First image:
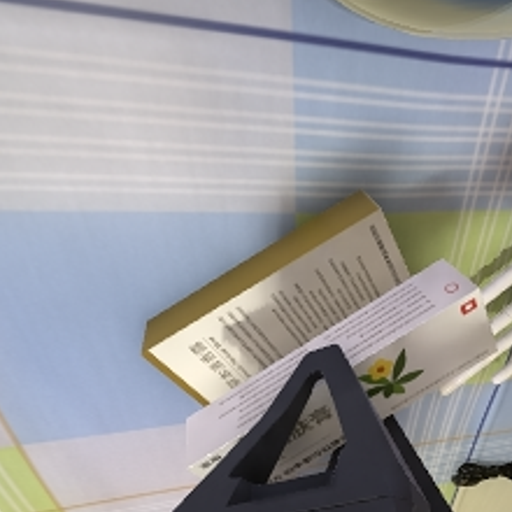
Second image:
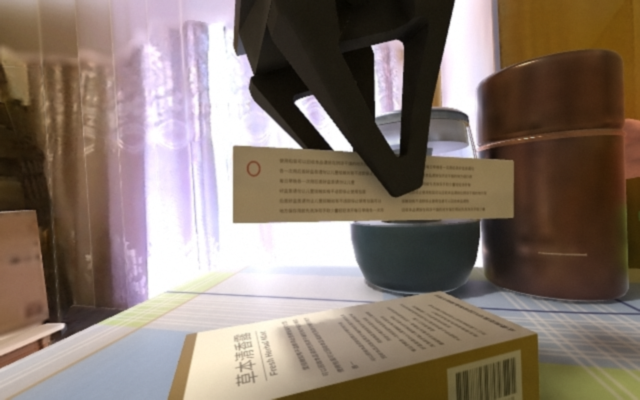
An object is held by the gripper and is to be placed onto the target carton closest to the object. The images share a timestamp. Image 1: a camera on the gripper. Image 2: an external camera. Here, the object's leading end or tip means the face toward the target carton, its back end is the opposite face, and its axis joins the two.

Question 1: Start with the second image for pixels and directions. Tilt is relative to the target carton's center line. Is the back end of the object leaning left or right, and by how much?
Right, 2.7°
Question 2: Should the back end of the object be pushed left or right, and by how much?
Left, 2.7°
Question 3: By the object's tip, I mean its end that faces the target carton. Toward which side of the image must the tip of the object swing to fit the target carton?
Right
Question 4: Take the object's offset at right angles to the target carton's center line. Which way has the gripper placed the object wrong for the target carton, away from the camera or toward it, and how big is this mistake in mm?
Away from the camera, 8.8 mm.
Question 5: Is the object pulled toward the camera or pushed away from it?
pushed
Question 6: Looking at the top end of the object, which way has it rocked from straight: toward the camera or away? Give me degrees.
Away from the camera, 1.7°
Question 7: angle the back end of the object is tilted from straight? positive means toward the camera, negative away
-1.7°
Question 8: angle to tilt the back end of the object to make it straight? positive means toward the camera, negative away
+1.7°
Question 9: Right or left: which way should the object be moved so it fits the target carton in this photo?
left
